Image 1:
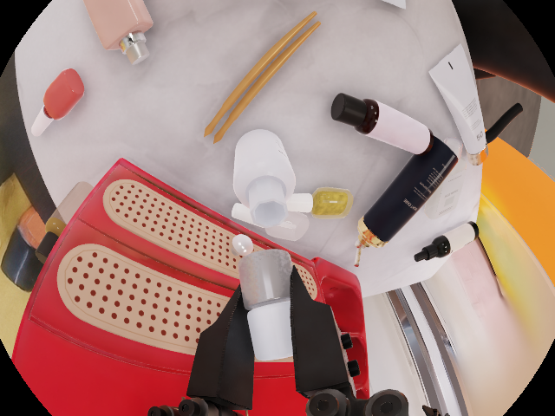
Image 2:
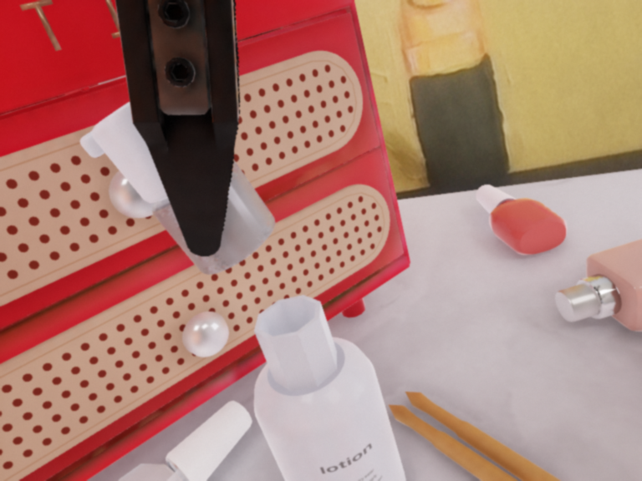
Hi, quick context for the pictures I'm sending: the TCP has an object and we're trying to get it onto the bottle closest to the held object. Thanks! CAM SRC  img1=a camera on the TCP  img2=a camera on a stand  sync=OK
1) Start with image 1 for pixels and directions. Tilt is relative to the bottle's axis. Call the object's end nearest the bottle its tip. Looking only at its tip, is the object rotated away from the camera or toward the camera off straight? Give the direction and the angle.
Toward the camera, 15°

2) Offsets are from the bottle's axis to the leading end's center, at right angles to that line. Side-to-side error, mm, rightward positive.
-6.0 mm

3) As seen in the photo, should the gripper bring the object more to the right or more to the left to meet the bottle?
It should bring it more to the right.

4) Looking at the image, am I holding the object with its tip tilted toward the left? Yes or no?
Yes

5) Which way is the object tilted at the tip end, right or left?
Left

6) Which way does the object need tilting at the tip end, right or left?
Right

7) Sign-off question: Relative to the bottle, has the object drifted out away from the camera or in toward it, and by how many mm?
Out away from the camera, 9.0 mm
